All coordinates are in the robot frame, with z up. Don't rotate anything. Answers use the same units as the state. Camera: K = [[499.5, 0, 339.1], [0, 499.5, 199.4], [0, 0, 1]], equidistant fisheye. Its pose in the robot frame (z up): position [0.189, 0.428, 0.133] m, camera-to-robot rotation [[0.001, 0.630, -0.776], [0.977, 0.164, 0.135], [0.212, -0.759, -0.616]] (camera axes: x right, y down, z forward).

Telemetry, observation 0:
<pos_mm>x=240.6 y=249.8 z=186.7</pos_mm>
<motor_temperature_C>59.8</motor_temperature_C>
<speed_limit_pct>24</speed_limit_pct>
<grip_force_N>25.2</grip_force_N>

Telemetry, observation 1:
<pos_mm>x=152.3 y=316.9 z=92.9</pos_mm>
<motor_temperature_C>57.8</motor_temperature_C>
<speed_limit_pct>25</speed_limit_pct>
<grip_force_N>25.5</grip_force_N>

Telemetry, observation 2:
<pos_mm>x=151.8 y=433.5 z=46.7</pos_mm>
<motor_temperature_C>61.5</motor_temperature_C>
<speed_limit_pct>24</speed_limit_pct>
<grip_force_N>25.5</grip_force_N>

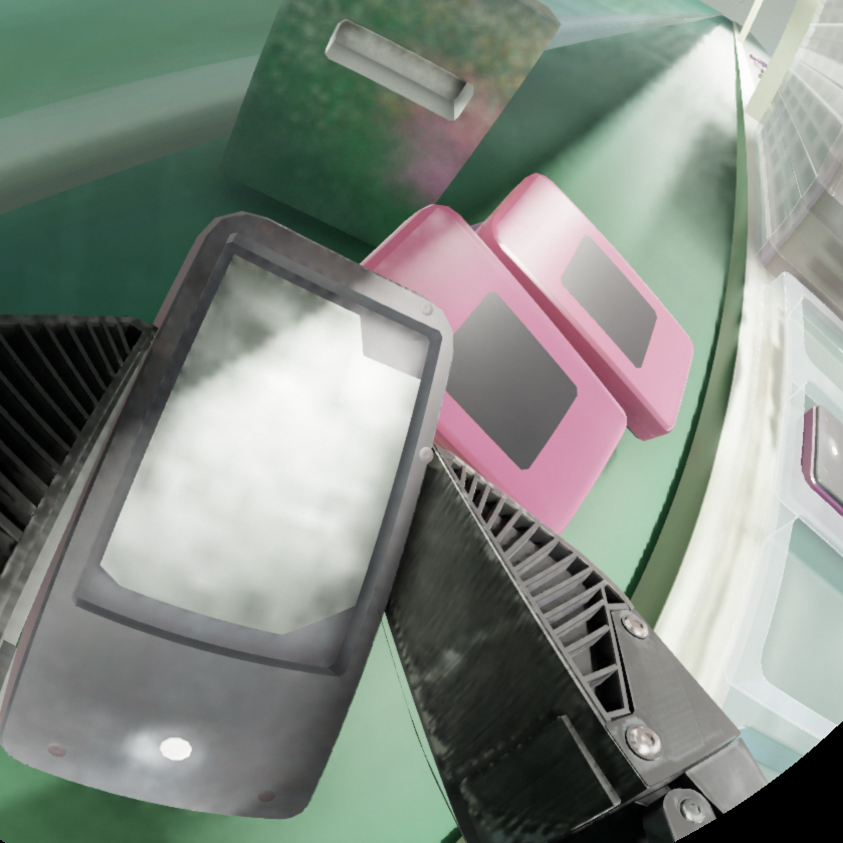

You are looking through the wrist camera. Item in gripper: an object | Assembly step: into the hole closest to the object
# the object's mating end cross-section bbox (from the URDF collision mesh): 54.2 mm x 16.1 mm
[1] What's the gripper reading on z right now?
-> 46.7 mm

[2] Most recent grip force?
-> 25.5 N

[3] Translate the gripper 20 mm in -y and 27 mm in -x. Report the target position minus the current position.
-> x=-27.0 y=-20.0 z=0.0
